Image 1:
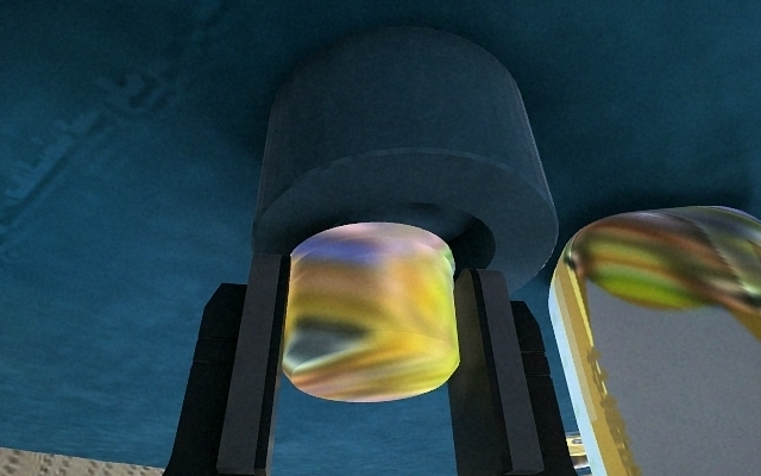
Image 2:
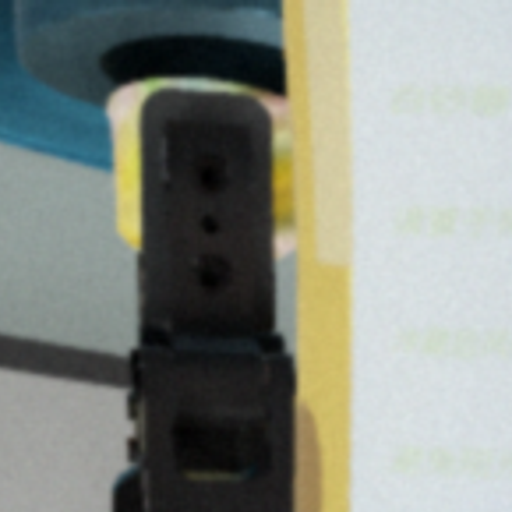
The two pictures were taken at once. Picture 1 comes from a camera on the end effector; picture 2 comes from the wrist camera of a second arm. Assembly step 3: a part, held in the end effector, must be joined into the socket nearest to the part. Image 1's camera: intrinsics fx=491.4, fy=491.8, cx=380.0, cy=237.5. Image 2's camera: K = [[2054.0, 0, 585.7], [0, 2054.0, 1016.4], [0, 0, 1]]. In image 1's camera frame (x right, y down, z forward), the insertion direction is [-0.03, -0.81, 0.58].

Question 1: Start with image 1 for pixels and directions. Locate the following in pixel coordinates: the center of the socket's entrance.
(404, 258)
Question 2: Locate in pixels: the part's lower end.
(370, 268)
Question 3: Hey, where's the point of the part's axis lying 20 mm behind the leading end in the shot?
(372, 359)
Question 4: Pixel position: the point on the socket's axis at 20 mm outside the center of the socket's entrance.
(409, 344)
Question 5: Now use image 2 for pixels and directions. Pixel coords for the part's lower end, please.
(205, 107)
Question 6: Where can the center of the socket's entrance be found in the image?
(213, 72)
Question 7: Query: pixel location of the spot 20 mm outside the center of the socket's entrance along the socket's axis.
(215, 192)
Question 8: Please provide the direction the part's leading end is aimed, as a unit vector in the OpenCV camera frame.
[-0.01, -0.99, -0.14]
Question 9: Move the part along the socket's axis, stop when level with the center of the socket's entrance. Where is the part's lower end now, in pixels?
(205, 85)
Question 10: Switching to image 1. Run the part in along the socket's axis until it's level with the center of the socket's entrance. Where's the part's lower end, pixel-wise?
(370, 253)
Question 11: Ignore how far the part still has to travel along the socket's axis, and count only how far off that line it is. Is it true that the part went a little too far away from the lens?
No
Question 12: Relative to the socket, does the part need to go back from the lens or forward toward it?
Back from the lens, 2.6 mm.
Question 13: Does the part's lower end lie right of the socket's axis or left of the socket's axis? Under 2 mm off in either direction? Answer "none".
Left
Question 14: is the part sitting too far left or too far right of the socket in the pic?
too far left
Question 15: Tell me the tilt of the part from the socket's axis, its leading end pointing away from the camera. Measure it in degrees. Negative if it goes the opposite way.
-1
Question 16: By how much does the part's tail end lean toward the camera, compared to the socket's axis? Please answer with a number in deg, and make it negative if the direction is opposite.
-1
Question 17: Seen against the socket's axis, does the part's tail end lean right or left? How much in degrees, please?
0°
